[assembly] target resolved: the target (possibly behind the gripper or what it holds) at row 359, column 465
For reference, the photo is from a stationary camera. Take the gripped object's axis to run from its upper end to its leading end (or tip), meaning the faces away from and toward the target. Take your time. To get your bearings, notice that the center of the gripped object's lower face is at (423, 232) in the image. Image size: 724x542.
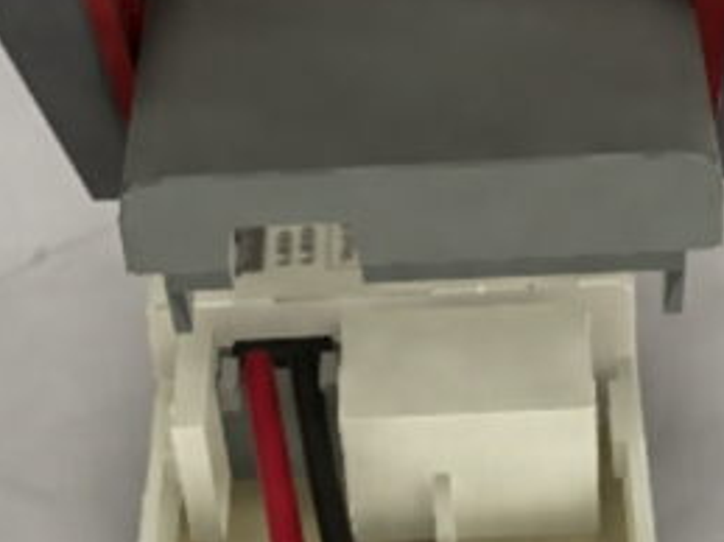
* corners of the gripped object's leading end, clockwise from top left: (194, 154), (655, 129), (682, 321), (176, 342)
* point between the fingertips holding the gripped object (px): (419, 53)
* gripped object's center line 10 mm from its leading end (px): (416, 126)
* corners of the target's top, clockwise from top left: (340, 313), (587, 297), (599, 408), (339, 422)
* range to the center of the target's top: 18.9 cm
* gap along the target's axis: 15.9 mm
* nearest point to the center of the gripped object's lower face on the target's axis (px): (453, 204)
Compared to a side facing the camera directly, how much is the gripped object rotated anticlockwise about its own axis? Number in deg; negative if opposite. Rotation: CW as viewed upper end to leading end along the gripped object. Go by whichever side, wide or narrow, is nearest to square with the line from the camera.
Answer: -1.5
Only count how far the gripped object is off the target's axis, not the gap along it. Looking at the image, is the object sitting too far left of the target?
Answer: Yes
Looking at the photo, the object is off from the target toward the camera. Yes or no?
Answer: Yes
